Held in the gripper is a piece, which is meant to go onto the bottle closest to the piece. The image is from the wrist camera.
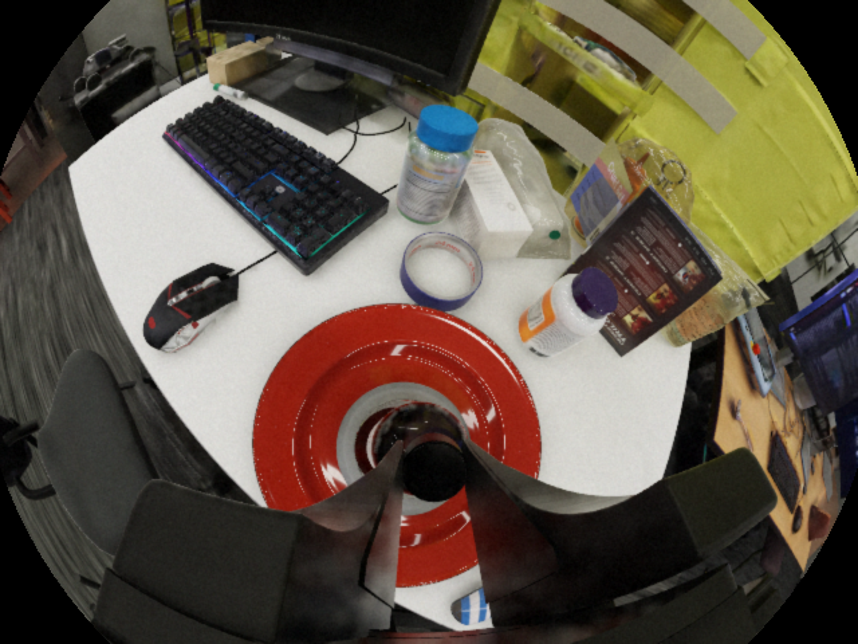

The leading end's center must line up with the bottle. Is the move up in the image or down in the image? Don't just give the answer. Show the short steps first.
Leading end at (432, 461), bottle at (436, 449)
Gap along the axis ≈ 8.0 mm
Pushed straight on, it lands at (428, 460)
Its miss has a component of 10.9 px down in the image
Scale that way ≈ 2.03 px/mm
Offset = 10.9 / 2.03 = 5.4 mm
So: up
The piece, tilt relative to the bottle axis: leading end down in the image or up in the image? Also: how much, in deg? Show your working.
Leading end at (432, 461)
20 mm back along its center line: (435, 472)
If it were straight, that would be at (444, 462)
The difference has a component of 9.3 px down in the image
At about 2.47 px/mm, that's 9.3 / 2.47 = 3.8 mm
Its back end leans asin(3.8 / 20) = 11° that way, so its leading end points up in the image
So: up, 11°
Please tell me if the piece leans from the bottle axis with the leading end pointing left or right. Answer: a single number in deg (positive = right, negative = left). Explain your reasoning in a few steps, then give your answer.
Leading end at (432, 461)
20 mm back along its center line: (435, 472)
If it were straight, that would be at (444, 462)
The difference has a component of 8.7 px left
At about 2.48 px/mm, that's 8.7 / 2.48 = 3.5 mm
Its back end leans asin(3.5 / 20) = 10° that way, so its leading end points right
So: 10
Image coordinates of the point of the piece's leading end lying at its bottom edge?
(432, 488)
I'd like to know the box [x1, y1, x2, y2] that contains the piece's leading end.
[402, 432, 462, 488]
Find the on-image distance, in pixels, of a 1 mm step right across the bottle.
2.0
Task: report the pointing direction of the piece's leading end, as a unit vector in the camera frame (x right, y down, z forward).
[-0.04, 0.22, 0.98]
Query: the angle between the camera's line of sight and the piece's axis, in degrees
13°
